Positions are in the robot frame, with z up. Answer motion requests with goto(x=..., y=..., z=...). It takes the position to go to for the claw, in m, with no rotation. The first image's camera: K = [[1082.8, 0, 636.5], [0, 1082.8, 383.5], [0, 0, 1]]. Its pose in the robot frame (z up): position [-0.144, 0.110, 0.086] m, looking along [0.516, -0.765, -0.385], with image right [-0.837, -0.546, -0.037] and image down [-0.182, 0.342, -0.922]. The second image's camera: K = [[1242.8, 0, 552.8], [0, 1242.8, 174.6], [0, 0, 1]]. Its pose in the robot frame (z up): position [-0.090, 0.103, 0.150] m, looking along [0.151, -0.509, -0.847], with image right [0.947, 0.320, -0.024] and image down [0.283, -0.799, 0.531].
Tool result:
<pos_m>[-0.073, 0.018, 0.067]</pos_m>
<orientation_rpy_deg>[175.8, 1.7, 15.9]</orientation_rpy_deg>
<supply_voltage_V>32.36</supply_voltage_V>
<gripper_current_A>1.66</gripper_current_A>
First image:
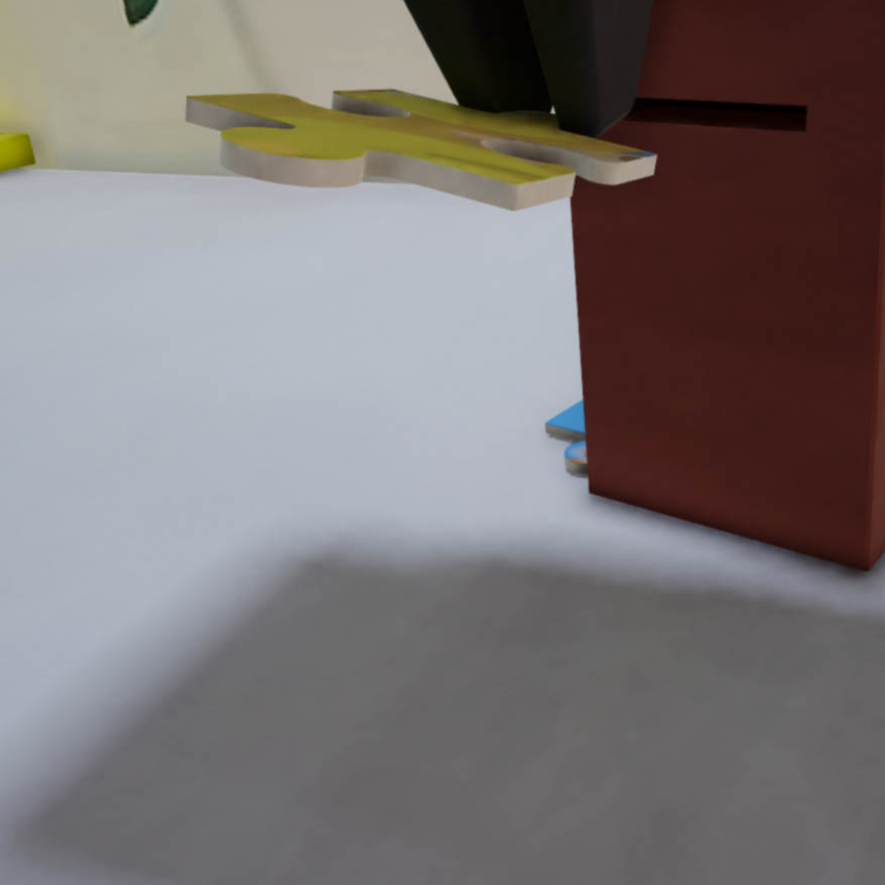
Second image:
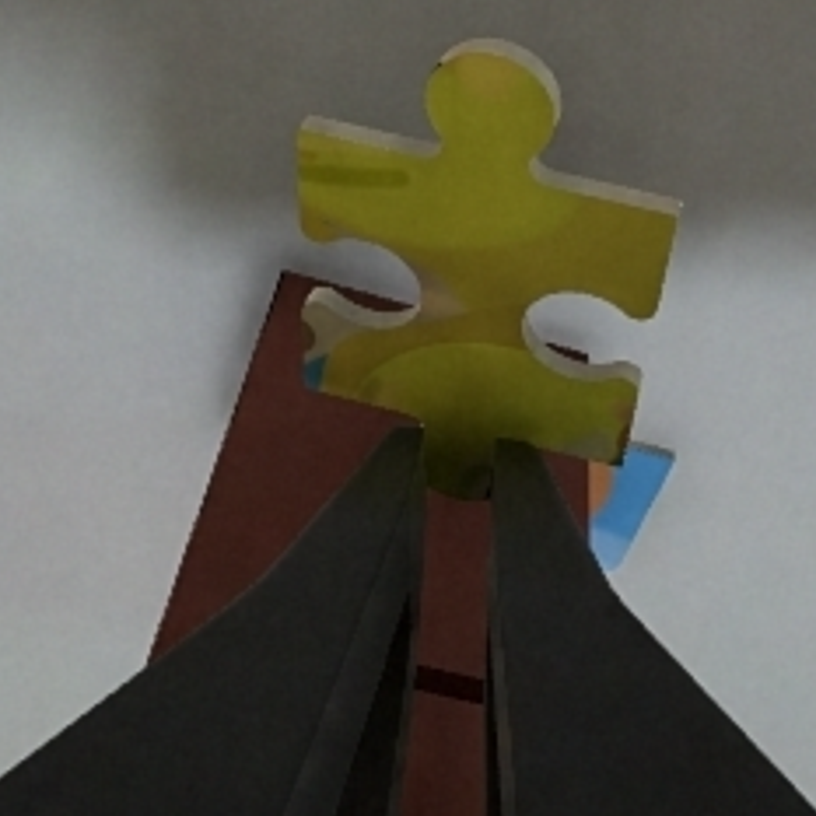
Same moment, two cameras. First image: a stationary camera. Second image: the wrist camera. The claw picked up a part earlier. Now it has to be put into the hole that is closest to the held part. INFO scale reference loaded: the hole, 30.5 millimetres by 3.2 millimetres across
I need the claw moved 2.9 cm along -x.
goto(x=-0.102, y=0.018, z=0.067)
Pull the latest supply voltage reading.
32.36 V
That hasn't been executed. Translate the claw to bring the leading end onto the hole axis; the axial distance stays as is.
goto(x=-0.071, y=0.018, z=0.063)
